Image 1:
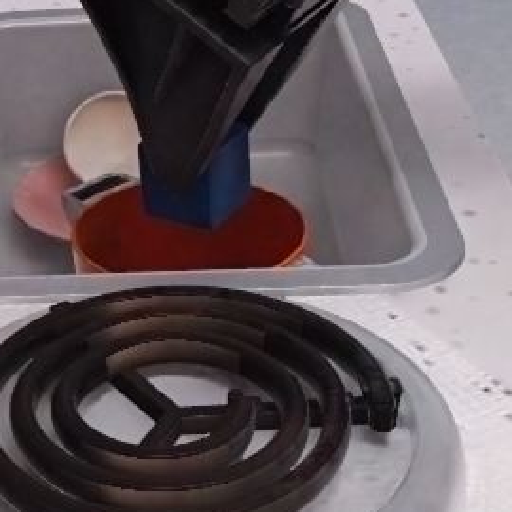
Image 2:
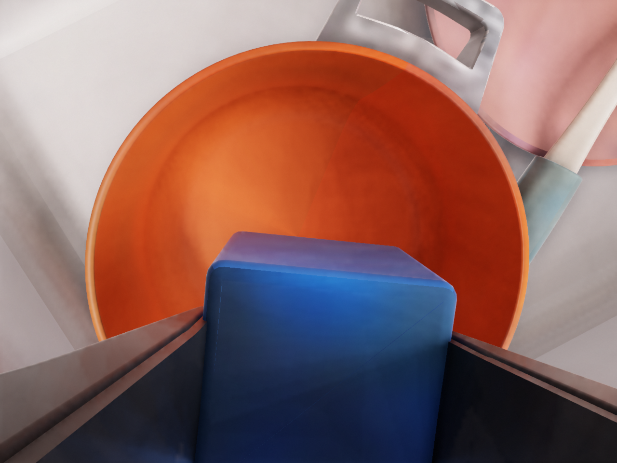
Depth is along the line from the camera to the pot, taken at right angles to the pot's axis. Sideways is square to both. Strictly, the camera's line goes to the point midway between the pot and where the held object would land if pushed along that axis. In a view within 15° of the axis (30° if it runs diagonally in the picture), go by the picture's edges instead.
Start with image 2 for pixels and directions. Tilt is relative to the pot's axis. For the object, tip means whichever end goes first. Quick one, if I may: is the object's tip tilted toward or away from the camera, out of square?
Away

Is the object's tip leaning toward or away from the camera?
It's leaning away from the camera.

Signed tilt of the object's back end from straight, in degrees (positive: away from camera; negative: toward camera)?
-3°

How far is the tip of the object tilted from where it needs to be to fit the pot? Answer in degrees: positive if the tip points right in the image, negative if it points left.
+3°

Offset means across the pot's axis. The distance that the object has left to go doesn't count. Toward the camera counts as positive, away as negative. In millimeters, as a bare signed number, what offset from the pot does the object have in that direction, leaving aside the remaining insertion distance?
-4

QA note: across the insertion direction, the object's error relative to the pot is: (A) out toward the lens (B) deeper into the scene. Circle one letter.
B

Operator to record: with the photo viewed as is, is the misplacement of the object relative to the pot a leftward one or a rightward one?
Leftward
